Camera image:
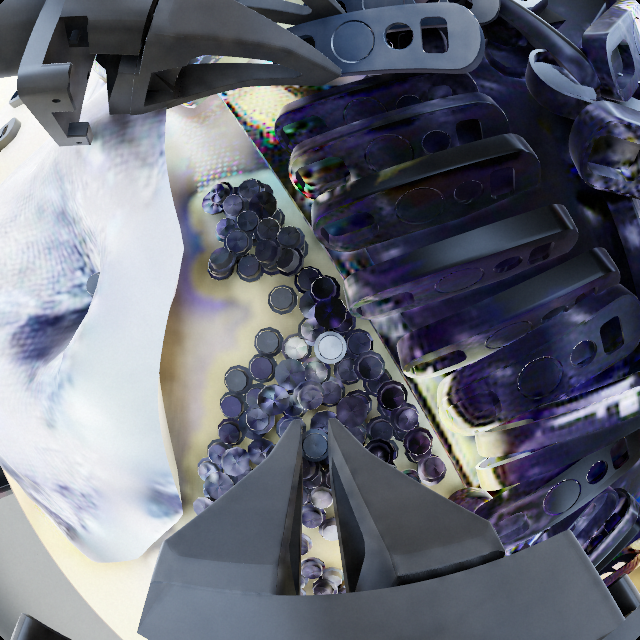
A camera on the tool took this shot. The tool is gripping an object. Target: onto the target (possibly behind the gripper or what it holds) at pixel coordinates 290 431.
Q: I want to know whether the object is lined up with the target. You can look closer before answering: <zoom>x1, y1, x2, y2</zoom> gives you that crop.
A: <zoom>240, 370, 350, 480</zoom>
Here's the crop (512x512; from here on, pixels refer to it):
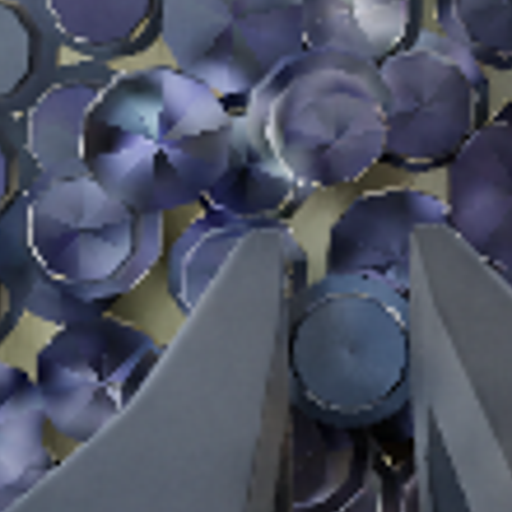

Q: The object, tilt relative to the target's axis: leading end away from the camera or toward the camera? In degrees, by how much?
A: Away, 16 degrees

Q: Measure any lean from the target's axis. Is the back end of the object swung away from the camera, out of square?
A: No

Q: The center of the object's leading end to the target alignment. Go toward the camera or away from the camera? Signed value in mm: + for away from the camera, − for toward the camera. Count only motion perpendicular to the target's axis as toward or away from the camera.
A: -1.9

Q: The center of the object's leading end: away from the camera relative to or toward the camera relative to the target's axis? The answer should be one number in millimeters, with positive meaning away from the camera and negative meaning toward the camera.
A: 1.9

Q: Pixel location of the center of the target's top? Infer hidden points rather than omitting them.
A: [233, 286]

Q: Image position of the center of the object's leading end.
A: [347, 350]

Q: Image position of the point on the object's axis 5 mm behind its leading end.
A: [349, 352]

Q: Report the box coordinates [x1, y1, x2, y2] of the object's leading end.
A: [270, 275, 424, 425]

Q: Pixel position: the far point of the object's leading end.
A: [332, 425]

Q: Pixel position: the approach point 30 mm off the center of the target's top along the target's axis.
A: [193, 390]

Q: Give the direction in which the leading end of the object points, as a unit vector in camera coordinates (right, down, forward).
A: [-0.05, 0.37, 0.93]

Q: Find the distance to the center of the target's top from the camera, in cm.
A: 13.0 cm

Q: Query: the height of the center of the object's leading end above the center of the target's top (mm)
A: 6.2 mm

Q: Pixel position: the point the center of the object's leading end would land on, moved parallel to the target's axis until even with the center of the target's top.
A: [348, 330]

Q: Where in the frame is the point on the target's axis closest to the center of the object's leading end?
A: [227, 304]
